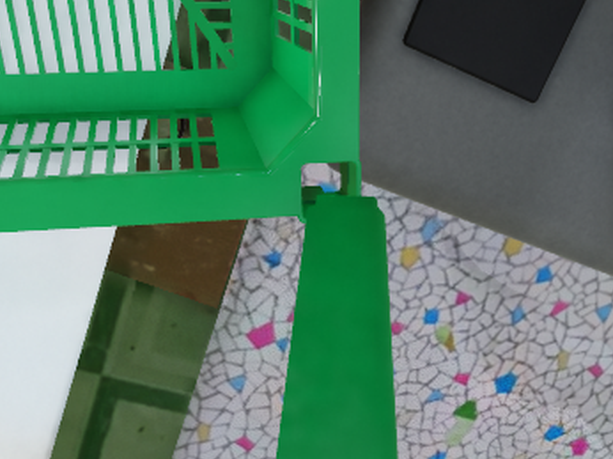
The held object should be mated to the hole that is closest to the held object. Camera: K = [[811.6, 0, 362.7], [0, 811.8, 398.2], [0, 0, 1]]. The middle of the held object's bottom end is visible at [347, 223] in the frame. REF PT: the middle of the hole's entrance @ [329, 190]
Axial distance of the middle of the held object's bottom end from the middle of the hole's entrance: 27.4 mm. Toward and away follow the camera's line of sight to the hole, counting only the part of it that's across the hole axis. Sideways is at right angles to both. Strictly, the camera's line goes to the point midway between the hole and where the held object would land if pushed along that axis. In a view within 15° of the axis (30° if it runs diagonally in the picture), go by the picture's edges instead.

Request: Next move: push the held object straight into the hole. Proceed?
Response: Not yet. Tilt the held object's back end 13.2° to the right, pivoting on its leading end. Shift the held object 0.8 mm nearer to the camera. Then push it straight in.
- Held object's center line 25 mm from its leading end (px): [345, 269]
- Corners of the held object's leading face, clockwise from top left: [316, 194], [377, 195], [376, 251], [318, 250]
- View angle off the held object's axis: 25.1°
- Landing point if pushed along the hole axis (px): [329, 193]
